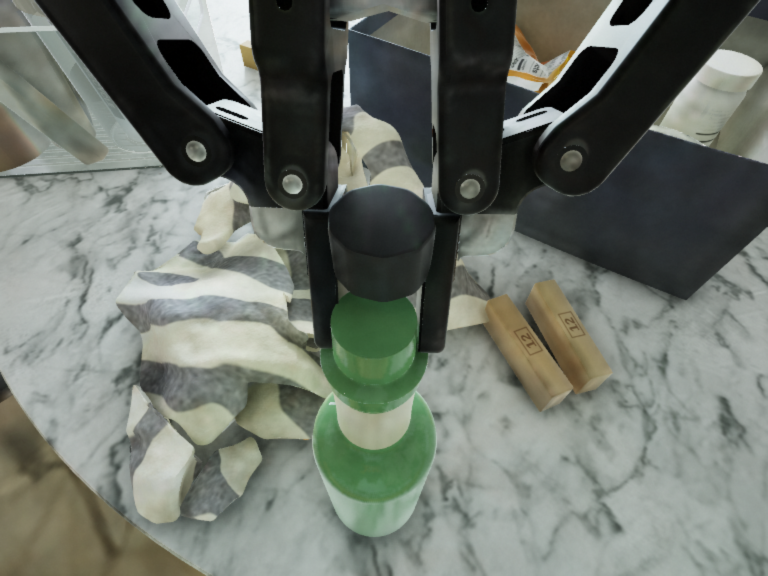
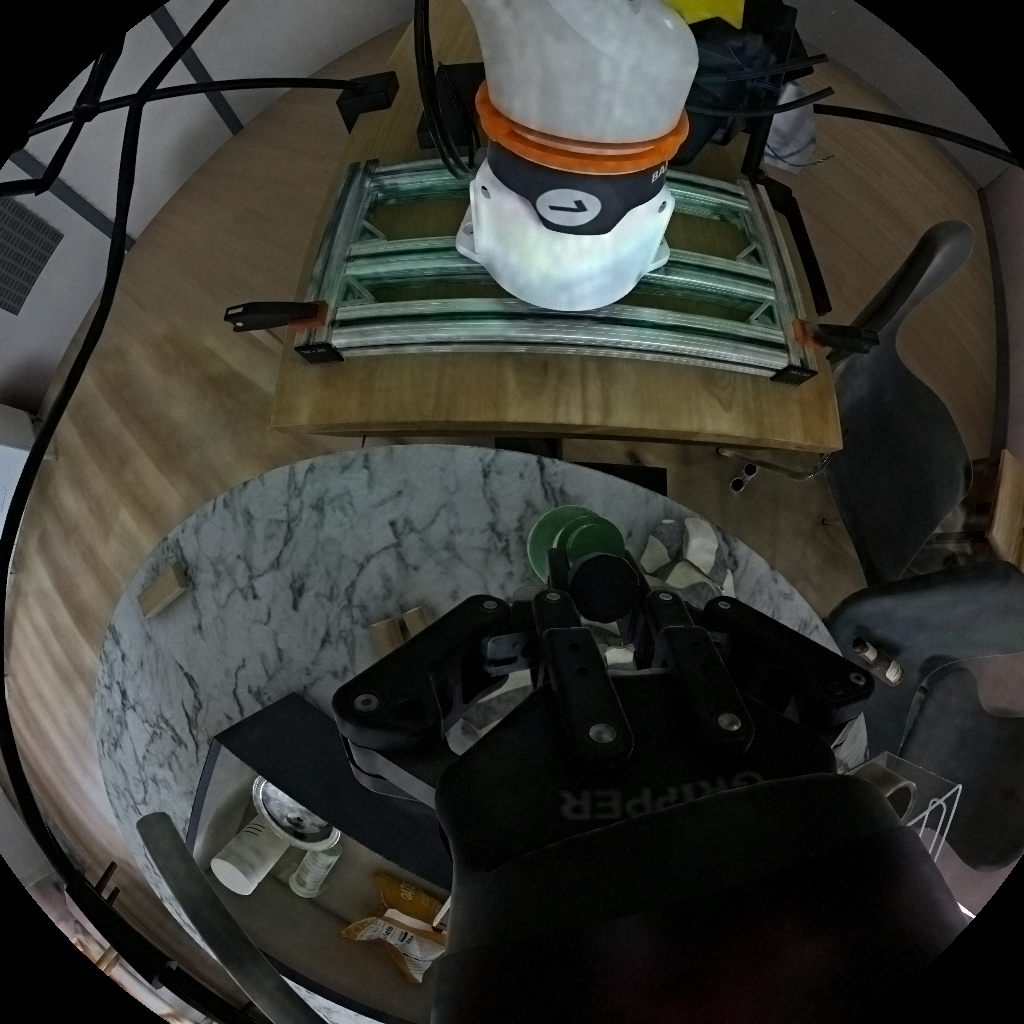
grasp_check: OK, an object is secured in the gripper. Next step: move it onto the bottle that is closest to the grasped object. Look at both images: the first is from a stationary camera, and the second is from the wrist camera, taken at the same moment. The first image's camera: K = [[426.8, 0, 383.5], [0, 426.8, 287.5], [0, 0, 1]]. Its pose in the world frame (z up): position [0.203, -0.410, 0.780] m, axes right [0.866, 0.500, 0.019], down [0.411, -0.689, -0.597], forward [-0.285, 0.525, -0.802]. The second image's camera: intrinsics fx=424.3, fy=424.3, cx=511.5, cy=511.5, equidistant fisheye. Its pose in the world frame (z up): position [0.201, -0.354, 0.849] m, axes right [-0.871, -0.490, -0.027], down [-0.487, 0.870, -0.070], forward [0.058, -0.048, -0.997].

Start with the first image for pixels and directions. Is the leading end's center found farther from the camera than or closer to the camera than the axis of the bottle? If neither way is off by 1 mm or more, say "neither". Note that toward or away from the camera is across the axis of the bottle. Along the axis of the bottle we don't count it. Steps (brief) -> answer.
Leading end at (381, 263), bottle at (374, 319)
Gap along the axis ≈ 6.3 mm
Pushed straight on, it lands at (381, 280)
Its miss has a component of 38.9 px farther from the camera
Scale that way ≈ 3.44 px/mm
Offset = 38.9 / 3.44 = 11.3 mm
=> Farther

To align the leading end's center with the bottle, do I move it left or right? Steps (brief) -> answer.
Leading end at (381, 263), bottle at (374, 319)
Gap along the axis ≈ 6.3 mm
Pushed straight on, it lands at (381, 280)
Its miss has a component of 6.7 px right
Scale that way ≈ 4.21 px/mm
Offset = 6.7 / 4.21 = 1.6 mm
=> Left

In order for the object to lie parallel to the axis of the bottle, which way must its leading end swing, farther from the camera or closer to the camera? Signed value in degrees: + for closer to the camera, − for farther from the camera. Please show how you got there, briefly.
If it were straight, the object would be seen about 40° from end-on
It's seen about 41° from end-on
Its rear end leans 41 - 40 = 1° farther from the camera, so its leading end points closer to the camera
=> -1
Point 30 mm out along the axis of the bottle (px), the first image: (374, 226)
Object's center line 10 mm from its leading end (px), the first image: (382, 233)
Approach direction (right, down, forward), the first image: [-0.02, 0.60, 0.80]
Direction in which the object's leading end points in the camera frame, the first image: [-0.02, 0.61, 0.79]
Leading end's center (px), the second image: (597, 584)
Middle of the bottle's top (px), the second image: (598, 551)
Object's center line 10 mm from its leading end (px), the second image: (602, 588)
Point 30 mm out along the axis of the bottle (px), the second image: (616, 554)
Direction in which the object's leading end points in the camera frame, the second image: [0.02, 0.05, 1.00]
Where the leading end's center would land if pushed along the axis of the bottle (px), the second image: (594, 583)
